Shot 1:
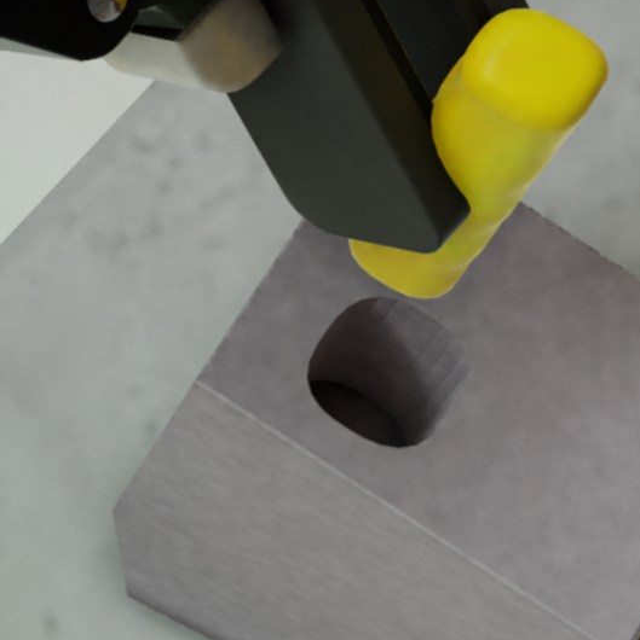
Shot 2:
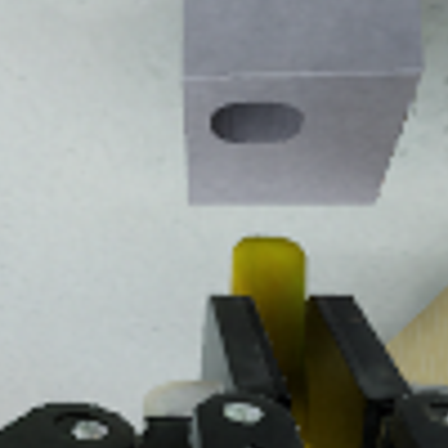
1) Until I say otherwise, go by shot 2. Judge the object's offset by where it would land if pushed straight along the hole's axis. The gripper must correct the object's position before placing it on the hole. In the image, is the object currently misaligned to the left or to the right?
To the right
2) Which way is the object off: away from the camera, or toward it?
toward
